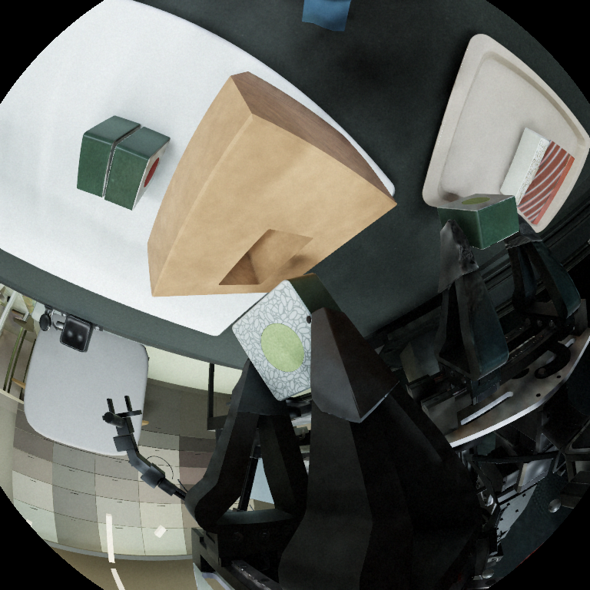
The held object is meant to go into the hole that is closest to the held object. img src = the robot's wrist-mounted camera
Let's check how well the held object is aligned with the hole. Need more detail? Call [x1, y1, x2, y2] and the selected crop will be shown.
[180, 210, 400, 430]
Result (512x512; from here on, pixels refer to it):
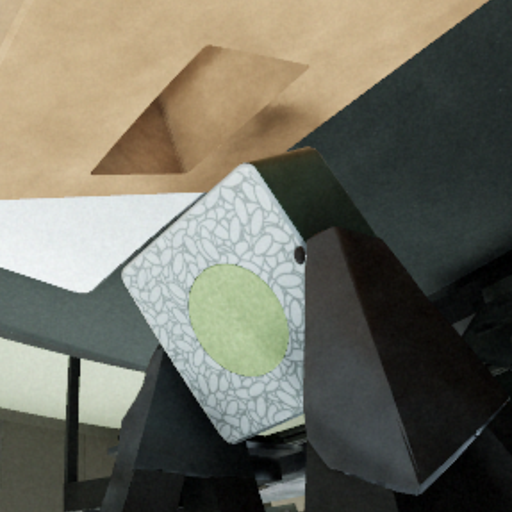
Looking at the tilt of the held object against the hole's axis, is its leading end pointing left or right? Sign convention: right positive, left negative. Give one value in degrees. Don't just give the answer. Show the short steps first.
Leading end at (211, 208)
20 mm back along its center line: (274, 307)
If it were straight, that would be at (250, 318)
The difference has a component of 26.5 px right
At about 6.0 px/mm, that's 26.5 / 6.0 = 4.4 mm
Its back end leans asin(4.4 / 20) = 13° that way, so its leading end points left
Final answer: -13
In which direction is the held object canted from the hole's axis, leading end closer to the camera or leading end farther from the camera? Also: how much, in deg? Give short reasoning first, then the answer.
If it were straight, the held object would be seen about 73° from end-on
It's seen about 79° from end-on
Its back end leans 79 - 73 = 6° farther from the camera, so its leading end points closer to the camera
Final answer: 6° closer
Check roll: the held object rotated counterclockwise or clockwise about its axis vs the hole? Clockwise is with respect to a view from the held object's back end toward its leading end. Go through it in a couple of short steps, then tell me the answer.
Across its leading end, its midline runs from (155, 257) to (282, 148)
Matched to the hole, that would run from (162, 254) to (276, 150)
So it's rolled about 6° clockwise
Final answer: clockwise
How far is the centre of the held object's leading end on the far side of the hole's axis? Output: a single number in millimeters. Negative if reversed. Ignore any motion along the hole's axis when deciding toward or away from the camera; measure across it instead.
0.1
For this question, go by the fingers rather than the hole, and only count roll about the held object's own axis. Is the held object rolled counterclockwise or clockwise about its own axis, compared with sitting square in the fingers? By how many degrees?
5° clockwise
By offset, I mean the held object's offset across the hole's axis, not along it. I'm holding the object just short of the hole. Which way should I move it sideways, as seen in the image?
Right.
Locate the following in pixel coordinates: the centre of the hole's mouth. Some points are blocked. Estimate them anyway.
(193, 121)
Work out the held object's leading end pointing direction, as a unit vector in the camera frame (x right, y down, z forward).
[-0.54, -0.83, 0.15]
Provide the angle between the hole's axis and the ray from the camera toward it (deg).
64
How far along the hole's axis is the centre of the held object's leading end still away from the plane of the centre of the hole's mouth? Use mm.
16.8 mm
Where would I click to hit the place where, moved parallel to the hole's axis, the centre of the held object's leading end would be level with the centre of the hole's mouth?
(183, 125)
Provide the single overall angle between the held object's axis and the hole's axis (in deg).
14
